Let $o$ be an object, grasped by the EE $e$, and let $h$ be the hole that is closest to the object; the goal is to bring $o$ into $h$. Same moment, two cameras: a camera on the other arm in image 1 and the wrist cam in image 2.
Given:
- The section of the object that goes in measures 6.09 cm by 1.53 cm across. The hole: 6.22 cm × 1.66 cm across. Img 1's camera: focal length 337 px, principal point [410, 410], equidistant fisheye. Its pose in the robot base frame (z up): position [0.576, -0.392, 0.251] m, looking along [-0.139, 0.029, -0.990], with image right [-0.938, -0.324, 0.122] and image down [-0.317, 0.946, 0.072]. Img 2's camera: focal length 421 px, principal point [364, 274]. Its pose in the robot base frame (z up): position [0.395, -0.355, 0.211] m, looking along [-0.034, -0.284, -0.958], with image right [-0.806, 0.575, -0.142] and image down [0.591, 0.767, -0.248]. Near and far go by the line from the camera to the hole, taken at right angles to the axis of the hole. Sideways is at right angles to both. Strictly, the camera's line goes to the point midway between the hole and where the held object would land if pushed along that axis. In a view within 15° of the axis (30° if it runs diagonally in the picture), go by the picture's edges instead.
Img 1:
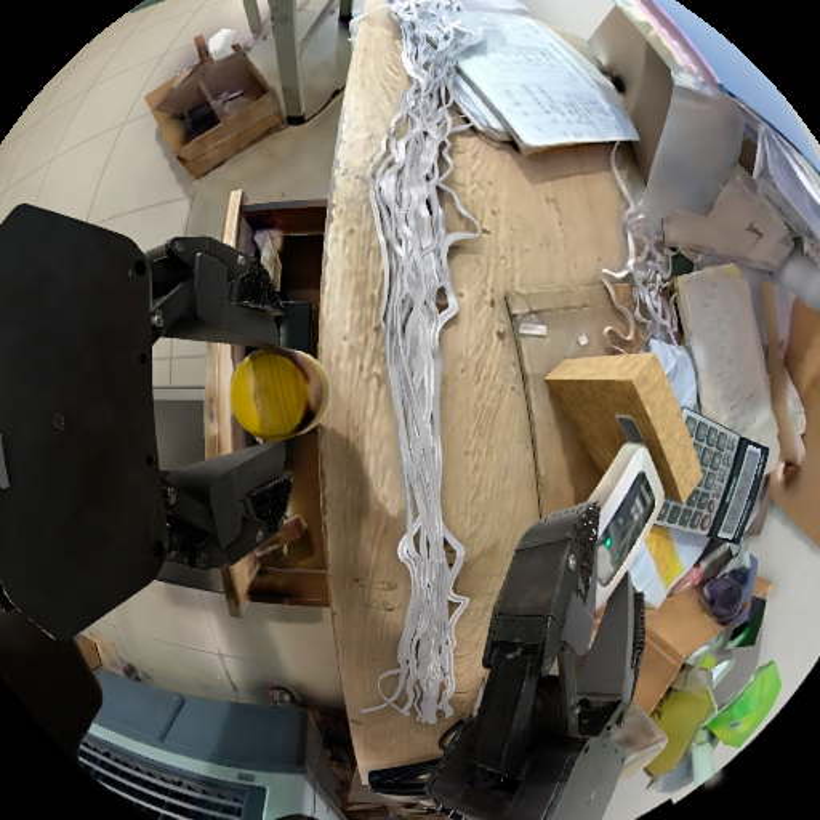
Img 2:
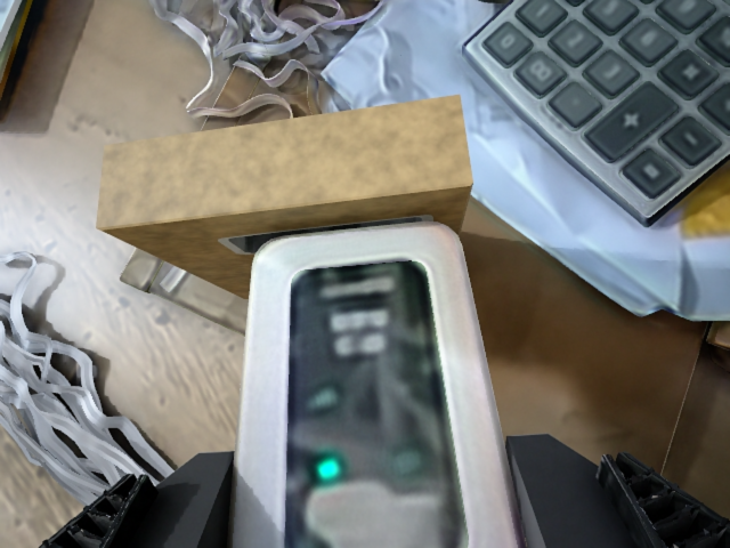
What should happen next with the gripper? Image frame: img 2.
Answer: Tilt the object's rear end 13° further from the camera, pivoting on its leading end. Shift the object 9 mm to the left and 8 mm further from the camera. Then guide it straight in.
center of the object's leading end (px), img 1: [648, 468]
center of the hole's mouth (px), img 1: [641, 452]
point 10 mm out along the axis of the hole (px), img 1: [632, 462]
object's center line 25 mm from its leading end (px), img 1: [633, 497]
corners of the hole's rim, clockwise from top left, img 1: [616, 417], [633, 419], [662, 485], [646, 480]
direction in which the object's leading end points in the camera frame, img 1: [0.70, -0.66, 0.27]
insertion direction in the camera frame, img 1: [0.77, -0.64, 0.05]
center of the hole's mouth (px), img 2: [327, 236]
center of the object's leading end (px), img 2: [355, 237]
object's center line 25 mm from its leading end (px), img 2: [359, 313]
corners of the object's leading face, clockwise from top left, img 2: [267, 234], [438, 215], [437, 241], [281, 258]
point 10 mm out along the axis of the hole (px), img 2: [329, 265]
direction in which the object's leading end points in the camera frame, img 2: [-0.06, -0.88, 0.48]
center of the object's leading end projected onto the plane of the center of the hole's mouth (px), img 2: [354, 226]
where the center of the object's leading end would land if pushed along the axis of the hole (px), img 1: [651, 464]
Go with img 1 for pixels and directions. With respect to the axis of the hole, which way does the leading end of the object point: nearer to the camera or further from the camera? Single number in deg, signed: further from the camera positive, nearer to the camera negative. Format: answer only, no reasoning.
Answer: +9
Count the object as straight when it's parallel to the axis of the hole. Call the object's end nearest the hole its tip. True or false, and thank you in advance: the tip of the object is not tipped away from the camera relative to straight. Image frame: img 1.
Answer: False
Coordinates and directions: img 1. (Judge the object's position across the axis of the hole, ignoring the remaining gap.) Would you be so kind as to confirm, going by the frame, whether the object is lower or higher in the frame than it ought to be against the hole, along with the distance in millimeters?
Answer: Lower, 11 mm
